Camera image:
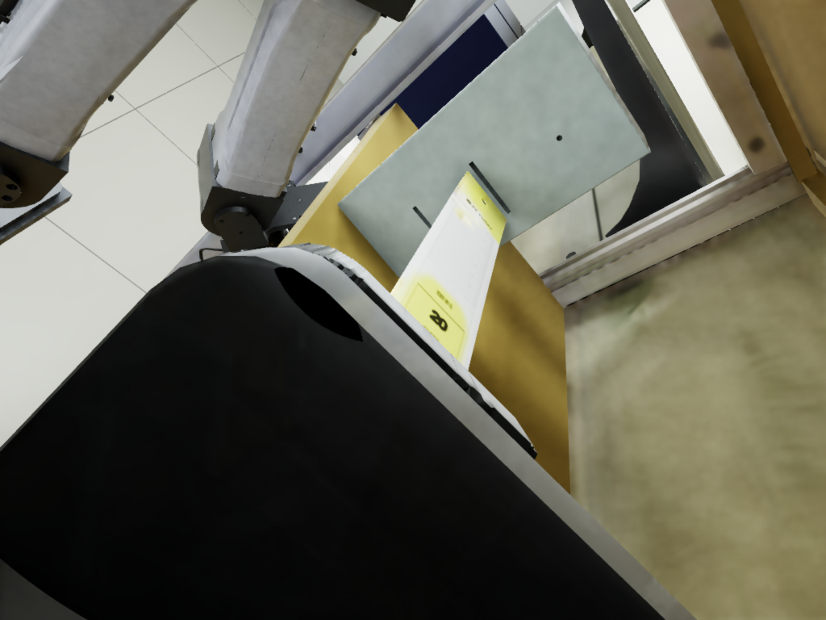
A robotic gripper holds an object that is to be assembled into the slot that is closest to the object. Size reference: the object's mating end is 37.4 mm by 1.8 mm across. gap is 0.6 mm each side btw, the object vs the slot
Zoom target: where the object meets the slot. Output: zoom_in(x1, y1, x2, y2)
zoom_in(400, 90, 650, 340)
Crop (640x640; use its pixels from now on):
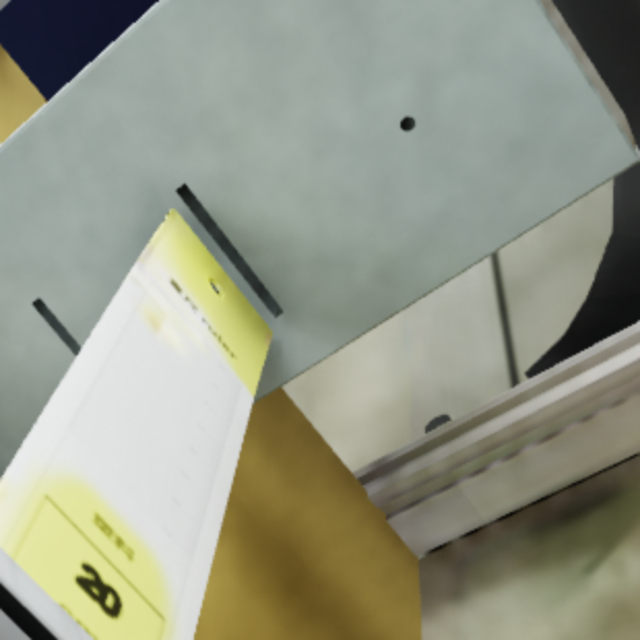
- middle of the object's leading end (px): [222, 272]
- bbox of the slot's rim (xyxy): [177, 182, 282, 317]
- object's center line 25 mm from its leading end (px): [208, 307]
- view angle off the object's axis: 18.1°
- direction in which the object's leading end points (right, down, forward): [0.25, -0.50, 0.83]
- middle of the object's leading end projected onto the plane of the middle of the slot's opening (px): [226, 263]
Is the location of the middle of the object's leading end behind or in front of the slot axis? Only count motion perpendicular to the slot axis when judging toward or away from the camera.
behind
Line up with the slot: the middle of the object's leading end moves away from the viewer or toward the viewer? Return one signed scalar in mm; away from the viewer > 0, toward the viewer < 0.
-2.9
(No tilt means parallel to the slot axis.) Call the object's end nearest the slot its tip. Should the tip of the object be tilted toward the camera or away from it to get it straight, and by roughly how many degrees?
Toward the camera, 4.4°
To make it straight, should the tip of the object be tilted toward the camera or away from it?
The tip should be tilted 4.4° toward the camera.
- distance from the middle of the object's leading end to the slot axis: 2.9 mm
